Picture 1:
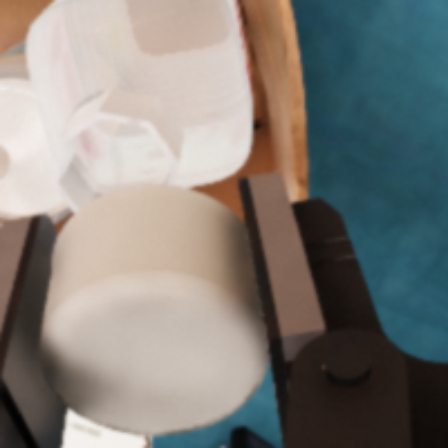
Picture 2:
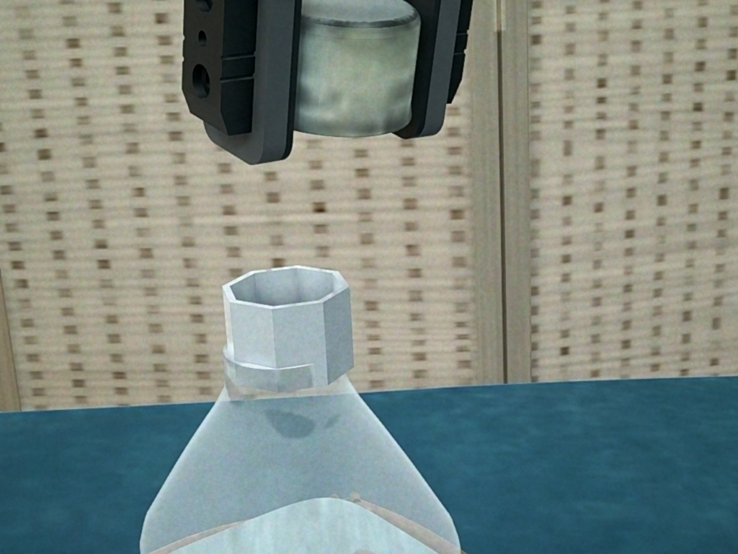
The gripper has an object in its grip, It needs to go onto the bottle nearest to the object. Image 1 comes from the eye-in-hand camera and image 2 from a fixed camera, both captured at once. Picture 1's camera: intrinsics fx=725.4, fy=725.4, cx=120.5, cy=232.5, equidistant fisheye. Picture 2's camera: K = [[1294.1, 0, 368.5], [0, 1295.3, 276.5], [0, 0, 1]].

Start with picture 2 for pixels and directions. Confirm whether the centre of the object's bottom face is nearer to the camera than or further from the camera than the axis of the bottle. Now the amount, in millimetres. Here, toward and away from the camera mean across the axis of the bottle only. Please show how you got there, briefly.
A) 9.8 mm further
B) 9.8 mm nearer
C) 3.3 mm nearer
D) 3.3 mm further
Picture 2: leading end at [329, 109], bottle at [285, 286]
Picture 1: leading end at [155, 270], bottle at [114, 174]
Let g be the gap along the axis, d the offset away from picture 2's camera, and s the offset to the right in picture 2
s ≈ 11.3 mm
In picture 2 it looks 34.2 mm out along the axis: 0.94 g + 0.33 d - 0.01 s = 34.2
In picture 1 it looks 11.6 mm out along the axis: 0.41 g - 0.91 d + 0.01 s = 11.6
Solving: g = 35.3 mm, d = 3.3 mm
Answer: D

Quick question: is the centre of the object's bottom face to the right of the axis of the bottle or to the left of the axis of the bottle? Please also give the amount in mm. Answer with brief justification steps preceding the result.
Leading end at [329, 109], bottle at [285, 286]
Gap along the axis ≈ 35.2 mm
Pushed straight on, it lands at [340, 277]
Its miss has a component of 55.0 px to the right
Scale that way ≈ 4.87 px/mm
Offset = 55.0 / 4.87 = 11.3 mm
Answer: 11.3 mm right

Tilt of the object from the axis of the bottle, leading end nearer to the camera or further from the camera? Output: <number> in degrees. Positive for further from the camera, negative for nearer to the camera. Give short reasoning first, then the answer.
If it were straight, the object would be seen about 78° from end-on
It's seen about 71° from end-on
Its rear end leans 78 - 71 = 7° nearer to the camera, so its leading end points further from the camera
Answer: 7

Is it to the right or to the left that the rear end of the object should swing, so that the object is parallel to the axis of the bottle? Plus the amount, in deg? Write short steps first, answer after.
Leading end at [329, 109]
20 mm back along its center line: [339, 9]
If it were straight, that would be at [323, 6]
The difference has a component of 15.2 px to the right
At about 5.21 px/mm, that's 15.2 / 5.21 = 2.9 mm
Its rear end leans asin(2.9 / 20) = 8° that way, so its leading end points to the left
Answer: 8° left
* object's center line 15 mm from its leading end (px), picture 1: [154, 338]
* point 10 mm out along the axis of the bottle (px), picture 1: [106, 194]
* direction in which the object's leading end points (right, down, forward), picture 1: [0.04, -0.60, 0.80]
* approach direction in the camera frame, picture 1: [0.14, -0.45, 0.88]
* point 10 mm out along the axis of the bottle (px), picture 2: [282, 239]
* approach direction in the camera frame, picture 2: [0.05, 0.94, 0.33]
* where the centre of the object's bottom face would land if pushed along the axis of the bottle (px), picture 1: [172, 182]

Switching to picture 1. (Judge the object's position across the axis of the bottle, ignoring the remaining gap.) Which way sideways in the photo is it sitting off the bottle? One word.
right

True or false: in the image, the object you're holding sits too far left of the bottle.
False

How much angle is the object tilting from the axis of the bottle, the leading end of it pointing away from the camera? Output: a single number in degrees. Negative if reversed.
-8

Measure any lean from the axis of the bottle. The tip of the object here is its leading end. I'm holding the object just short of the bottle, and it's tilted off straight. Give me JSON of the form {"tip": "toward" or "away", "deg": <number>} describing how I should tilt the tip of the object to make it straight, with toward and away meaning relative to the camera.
{"tip": "away", "deg": 8}
